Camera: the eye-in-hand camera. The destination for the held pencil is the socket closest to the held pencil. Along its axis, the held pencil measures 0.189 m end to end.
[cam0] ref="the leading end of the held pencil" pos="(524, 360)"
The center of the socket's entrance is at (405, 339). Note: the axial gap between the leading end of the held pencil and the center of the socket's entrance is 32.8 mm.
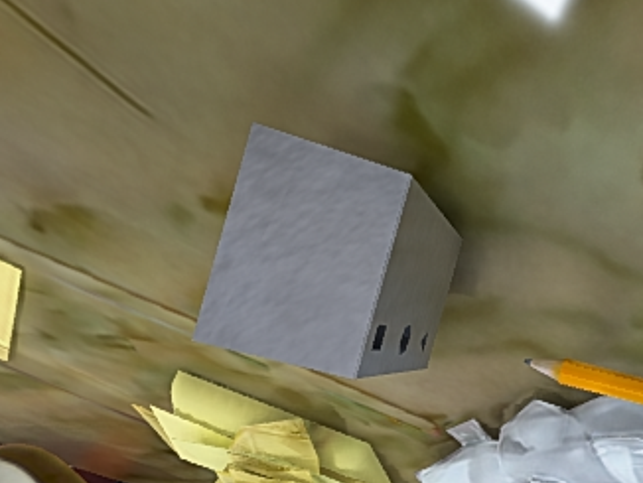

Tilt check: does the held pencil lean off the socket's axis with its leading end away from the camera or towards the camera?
Away
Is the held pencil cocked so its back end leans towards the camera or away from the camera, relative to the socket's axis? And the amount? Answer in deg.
Towards, 7°
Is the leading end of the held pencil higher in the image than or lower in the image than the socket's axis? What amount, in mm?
Higher, 2.9 mm
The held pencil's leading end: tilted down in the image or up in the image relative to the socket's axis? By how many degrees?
0°
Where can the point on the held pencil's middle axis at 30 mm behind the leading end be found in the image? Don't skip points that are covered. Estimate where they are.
(623, 386)
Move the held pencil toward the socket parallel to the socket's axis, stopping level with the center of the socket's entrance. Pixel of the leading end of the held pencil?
(407, 329)
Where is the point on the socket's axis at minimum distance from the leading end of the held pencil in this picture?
(522, 370)
